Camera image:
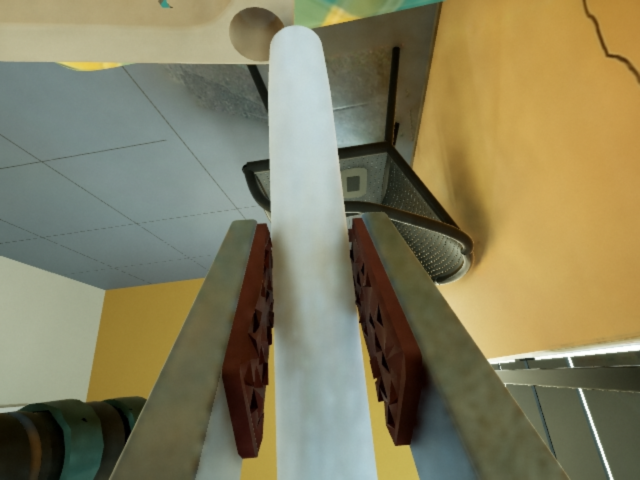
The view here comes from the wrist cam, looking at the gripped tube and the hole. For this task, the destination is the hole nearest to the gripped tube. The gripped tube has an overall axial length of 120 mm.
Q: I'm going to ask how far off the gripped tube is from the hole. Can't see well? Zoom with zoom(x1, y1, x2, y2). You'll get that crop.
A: zoom(90, 0, 390, 300)
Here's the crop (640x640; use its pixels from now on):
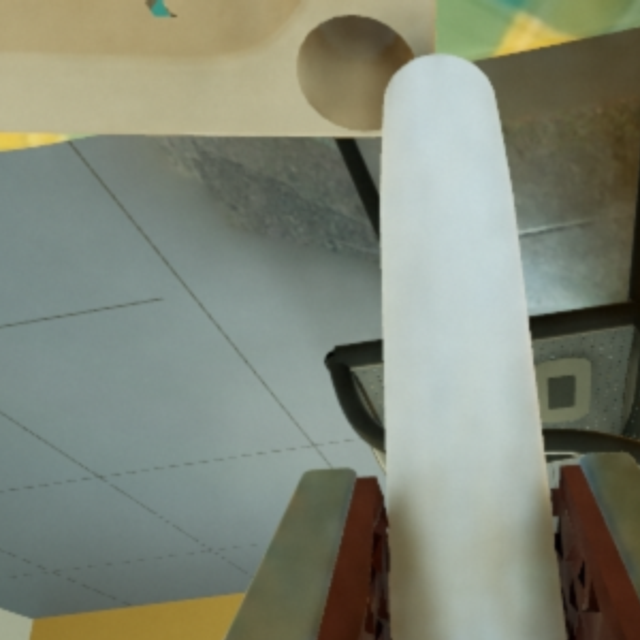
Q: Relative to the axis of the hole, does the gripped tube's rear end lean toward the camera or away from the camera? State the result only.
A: away
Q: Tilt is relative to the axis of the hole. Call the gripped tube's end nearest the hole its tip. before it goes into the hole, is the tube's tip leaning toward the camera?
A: yes
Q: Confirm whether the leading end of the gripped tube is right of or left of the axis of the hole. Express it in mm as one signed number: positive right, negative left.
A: 11
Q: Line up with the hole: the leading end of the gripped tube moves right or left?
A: left
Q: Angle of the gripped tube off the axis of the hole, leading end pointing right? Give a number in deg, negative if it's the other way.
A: 0
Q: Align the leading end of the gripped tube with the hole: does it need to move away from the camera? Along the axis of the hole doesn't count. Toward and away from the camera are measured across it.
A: no
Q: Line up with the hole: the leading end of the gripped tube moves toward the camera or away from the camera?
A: toward
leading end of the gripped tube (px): (439, 104)
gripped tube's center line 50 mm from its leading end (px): (463, 433)
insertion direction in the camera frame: [-0.08, -0.92, 0.39]
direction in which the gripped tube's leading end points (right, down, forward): [-0.08, -0.93, 0.35]
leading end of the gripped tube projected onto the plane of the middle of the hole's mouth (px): (438, 86)
